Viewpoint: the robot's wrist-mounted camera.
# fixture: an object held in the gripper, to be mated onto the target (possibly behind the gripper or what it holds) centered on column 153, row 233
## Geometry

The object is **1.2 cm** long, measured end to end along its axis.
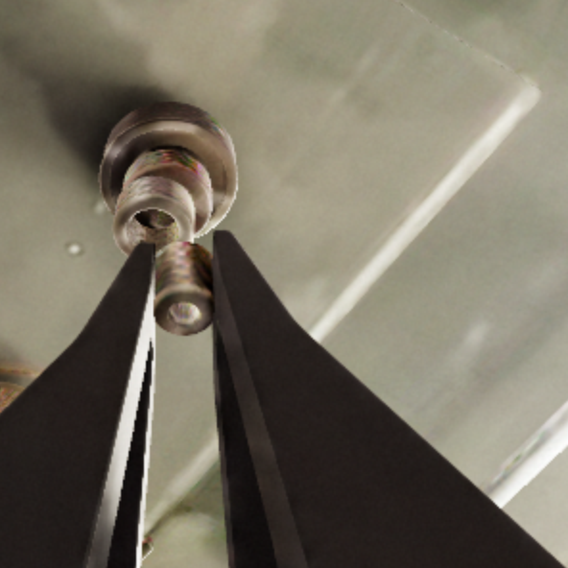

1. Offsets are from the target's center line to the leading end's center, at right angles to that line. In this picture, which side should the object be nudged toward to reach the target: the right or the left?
It should be nudged toward the left.
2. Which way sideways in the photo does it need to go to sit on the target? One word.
left
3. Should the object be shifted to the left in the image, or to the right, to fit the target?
It should be shifted to the left.
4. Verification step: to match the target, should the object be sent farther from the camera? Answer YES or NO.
NO
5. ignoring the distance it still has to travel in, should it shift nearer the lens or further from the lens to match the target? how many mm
nearer the lens, 1.7 mm
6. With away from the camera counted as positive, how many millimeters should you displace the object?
-1.7 mm
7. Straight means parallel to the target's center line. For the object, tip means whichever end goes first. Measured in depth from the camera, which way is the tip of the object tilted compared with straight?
Toward the camera
